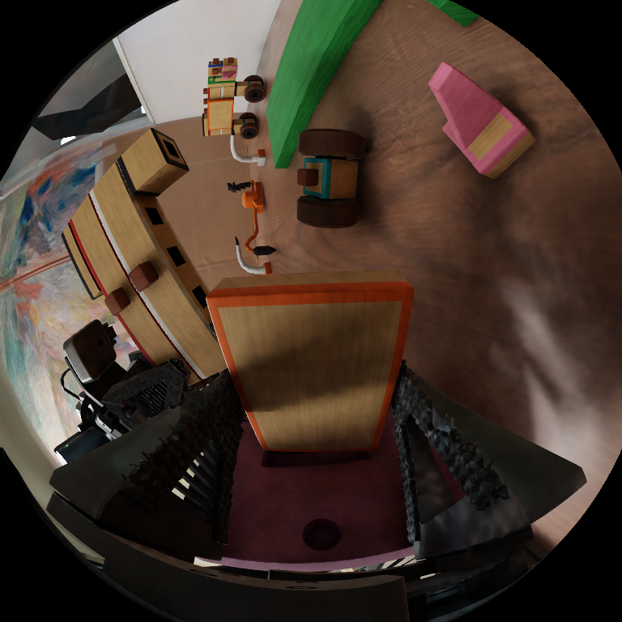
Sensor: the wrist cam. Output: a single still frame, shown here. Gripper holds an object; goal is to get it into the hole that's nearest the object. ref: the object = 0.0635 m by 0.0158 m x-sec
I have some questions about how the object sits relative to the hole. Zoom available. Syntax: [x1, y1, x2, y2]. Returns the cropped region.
[160, 130, 500, 470]
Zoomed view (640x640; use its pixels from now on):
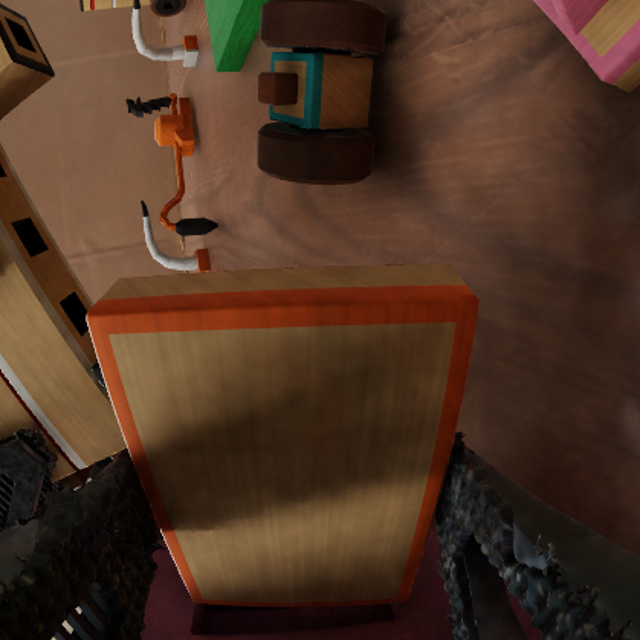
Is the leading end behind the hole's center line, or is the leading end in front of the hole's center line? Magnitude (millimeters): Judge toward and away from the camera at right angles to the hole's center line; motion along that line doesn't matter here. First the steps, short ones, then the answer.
Leading end at [299, 585], hole at [294, 610]
Gap along the axis ≈ 12.3 mm
Pushed straight in, it lands at [302, 609]
Its miss has a component of 0.6 px toward the viewer
Scale that way ≈ 2.34 px/mm
Offset = 0.6 / 2.34 = 0.3 mm
So: in front, 0.3 mm
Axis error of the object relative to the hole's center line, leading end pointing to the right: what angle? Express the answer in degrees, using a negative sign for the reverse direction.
-1
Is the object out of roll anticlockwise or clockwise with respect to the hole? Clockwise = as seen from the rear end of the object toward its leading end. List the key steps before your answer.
Across its leading end, its midline runs from [196, 582] to [404, 580]
Matched to the hole, that would run from [195, 589] to [403, 573]
So it's rolled about 5° clockwise
So: clockwise
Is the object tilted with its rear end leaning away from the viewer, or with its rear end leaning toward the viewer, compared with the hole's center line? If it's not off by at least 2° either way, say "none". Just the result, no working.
toward
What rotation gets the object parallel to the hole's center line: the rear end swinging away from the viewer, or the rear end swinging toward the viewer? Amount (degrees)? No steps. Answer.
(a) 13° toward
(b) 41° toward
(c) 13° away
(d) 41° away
c
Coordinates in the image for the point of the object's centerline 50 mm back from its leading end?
[292, 477]
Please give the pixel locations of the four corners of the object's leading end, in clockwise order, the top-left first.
[200, 561], [401, 559], [408, 602], [192, 604]
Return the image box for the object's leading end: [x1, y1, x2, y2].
[192, 559, 408, 604]
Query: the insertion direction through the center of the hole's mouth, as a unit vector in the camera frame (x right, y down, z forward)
[0.09, 0.95, 0.29]
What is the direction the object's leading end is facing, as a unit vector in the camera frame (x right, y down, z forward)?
[0.06, 0.87, 0.49]
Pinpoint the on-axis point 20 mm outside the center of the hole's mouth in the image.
[289, 569]
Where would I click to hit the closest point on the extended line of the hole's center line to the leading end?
[291, 586]
